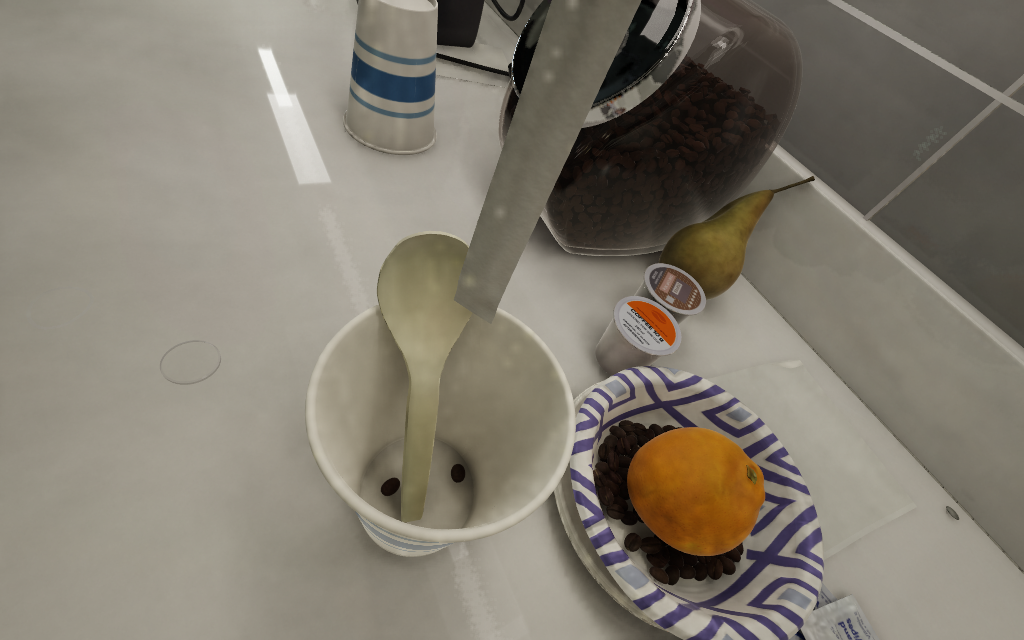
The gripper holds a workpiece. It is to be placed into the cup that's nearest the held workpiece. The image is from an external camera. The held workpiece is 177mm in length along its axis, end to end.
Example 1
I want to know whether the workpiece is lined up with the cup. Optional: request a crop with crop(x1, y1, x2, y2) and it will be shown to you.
crop(150, 30, 760, 640)
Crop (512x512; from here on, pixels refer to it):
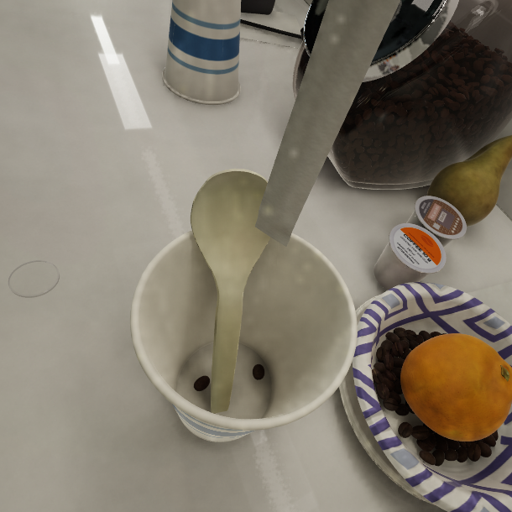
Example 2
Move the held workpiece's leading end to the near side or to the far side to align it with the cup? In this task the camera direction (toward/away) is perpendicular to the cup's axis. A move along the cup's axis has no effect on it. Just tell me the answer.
near side
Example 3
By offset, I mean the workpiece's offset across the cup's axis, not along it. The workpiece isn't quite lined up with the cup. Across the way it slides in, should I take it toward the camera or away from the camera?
toward
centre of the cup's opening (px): (253, 306)
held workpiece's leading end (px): (270, 236)
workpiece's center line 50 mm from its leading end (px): (322, 108)
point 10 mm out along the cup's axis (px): (257, 293)
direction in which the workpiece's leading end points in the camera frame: [-0.32, 0.59, 0.74]
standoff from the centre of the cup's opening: 35 mm
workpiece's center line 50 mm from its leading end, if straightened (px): (313, 106)
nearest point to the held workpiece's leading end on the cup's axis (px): (271, 256)
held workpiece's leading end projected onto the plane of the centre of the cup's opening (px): (253, 288)
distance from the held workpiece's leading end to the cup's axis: 8 mm
